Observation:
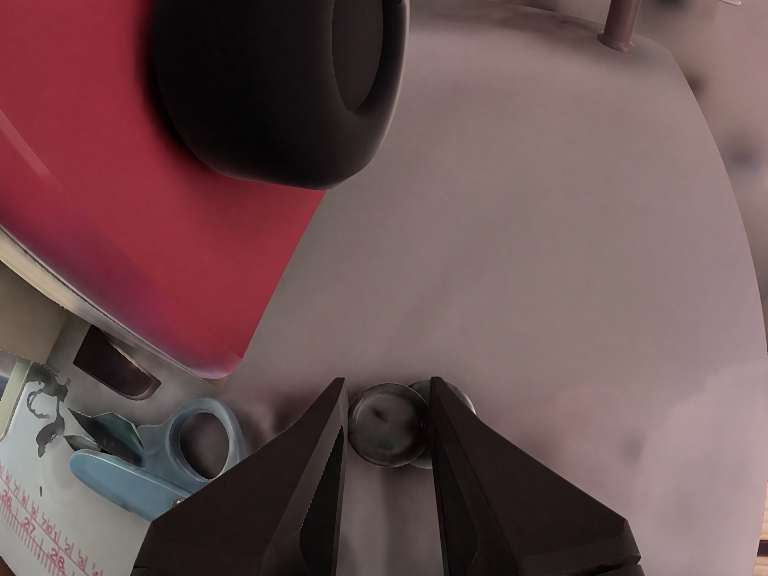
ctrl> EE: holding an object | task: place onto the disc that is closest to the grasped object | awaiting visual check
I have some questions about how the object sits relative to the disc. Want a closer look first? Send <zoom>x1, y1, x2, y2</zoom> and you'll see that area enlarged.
<zoom>270, 286, 560, 576</zoom>
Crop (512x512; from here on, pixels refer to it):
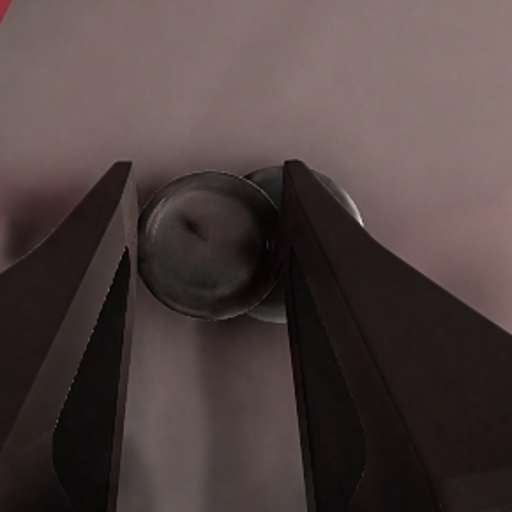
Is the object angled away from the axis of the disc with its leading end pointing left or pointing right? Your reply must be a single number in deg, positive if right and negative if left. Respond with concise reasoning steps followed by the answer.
Leading end at (209, 246)
10 mm back along its center line: (209, 236)
If it were straight, that would be at (204, 236)
The difference has a component of 4.2 px right
At about 6.11 px/mm, that's 4.2 / 6.11 = 0.7 mm
Its upper end leans asin(0.7 / 10) = 4° that way, so its leading end points left
=> -4
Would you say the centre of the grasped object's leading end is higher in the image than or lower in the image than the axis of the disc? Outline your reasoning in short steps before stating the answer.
Leading end at (209, 246), disc at (284, 241)
Gap along the axis ≈ 3.5 mm
Pushed straight on, it lands at (211, 248)
Its miss has a component of 5.4 px down in the image
Scale that way ≈ 5.34 px/mm
Offset = 5.4 / 5.34 = 1.0 mm
=> Lower
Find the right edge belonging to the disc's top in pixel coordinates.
(365, 236)
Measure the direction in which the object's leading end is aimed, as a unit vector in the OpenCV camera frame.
[0.02, 0.48, 0.87]
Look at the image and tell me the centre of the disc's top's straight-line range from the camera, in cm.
12.7 cm
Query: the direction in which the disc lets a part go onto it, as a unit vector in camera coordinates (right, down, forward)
[0.09, 0.49, 0.87]
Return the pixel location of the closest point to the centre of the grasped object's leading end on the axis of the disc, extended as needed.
(284, 238)
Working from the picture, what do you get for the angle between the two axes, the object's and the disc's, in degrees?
4
